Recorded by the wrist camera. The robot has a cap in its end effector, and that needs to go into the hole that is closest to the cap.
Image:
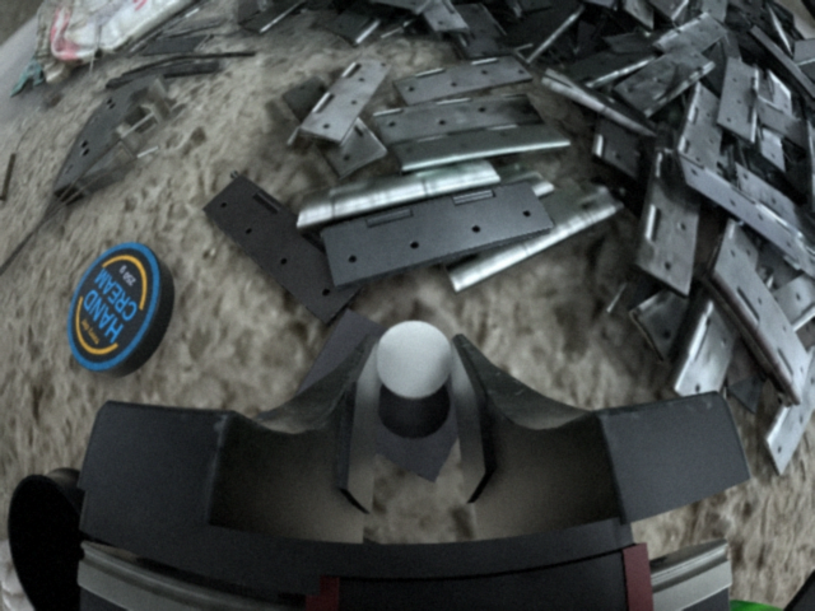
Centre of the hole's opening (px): (413, 400)
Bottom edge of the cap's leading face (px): (414, 399)
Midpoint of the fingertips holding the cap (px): (413, 332)
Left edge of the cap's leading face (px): (378, 363)
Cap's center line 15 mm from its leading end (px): (413, 358)
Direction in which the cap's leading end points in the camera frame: [0.03, 0.30, 0.95]

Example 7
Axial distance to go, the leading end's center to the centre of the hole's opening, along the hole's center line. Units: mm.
Unclear from nearly end-on: probably 0 to 12 mm. A look from the side would settle it.
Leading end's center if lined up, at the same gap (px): (413, 398)
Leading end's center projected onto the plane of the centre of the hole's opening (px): (413, 366)

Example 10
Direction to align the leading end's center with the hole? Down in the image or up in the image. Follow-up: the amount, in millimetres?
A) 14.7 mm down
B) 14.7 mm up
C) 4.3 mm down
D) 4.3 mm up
A

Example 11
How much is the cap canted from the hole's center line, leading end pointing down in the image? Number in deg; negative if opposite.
-5

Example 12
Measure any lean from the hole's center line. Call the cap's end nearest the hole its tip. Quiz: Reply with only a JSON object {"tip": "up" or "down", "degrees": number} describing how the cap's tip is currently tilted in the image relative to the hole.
{"tip": "up", "degrees": 5}
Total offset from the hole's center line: 14.7 mm
